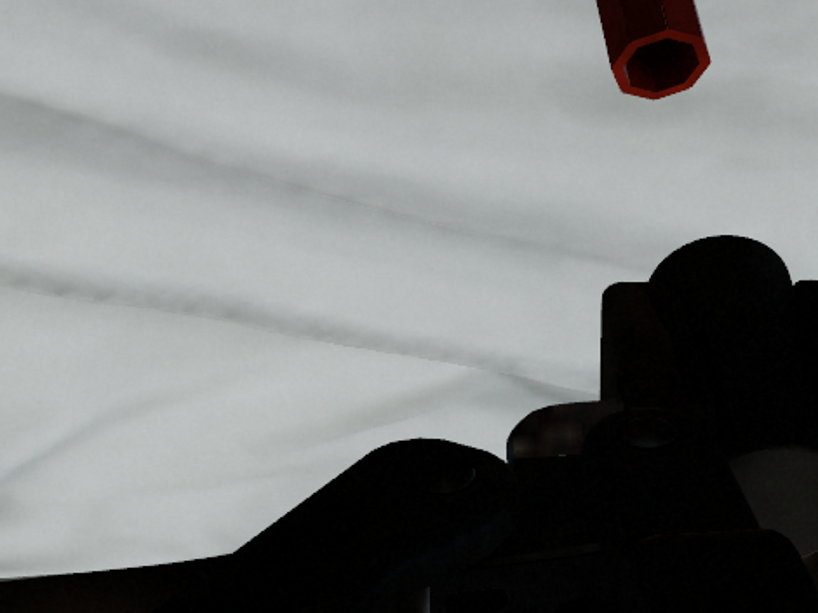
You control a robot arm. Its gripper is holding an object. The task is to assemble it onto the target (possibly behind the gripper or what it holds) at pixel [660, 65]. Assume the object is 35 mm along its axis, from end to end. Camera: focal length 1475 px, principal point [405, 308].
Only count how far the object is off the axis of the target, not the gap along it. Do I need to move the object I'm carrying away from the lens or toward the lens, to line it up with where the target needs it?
I need to move it toward the lens.
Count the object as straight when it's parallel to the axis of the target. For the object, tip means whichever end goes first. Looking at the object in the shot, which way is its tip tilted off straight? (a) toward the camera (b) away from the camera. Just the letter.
b
